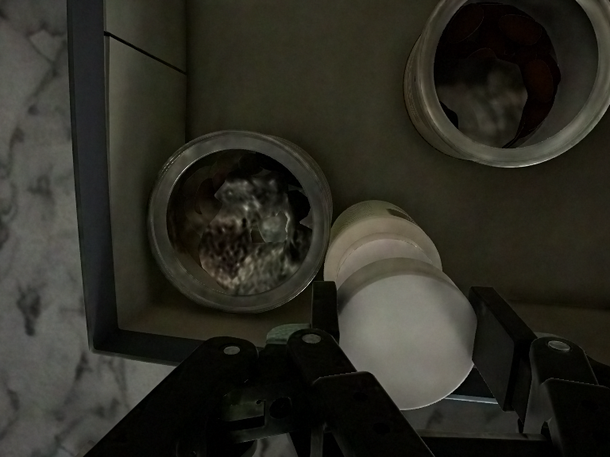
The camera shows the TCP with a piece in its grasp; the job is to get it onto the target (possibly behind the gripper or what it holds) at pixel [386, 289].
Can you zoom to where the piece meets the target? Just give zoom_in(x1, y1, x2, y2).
zoom_in(310, 210, 530, 430)
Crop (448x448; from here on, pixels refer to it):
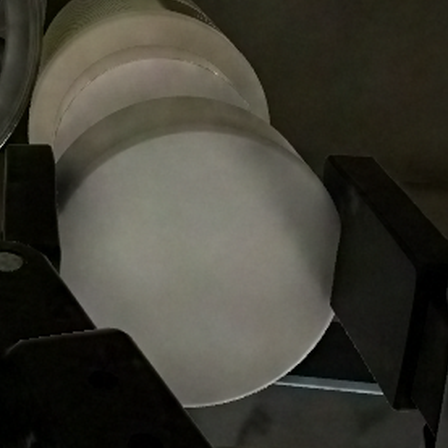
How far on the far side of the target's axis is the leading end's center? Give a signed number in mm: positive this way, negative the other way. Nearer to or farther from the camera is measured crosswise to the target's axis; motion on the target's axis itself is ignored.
4
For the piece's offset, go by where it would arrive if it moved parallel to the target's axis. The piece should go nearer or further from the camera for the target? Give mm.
Nearer, 4 mm.
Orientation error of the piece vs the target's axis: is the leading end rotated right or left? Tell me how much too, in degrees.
Left, 2 degrees
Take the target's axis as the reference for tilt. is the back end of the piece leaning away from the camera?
yes
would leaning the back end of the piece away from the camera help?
no
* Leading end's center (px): [175, 230]
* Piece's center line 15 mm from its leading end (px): [191, 270]
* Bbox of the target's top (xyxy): [52, 59, 264, 260]
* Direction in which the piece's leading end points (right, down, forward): [0.01, -0.22, 0.97]
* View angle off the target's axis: 17 degrees
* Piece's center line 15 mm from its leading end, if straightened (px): [186, 264]
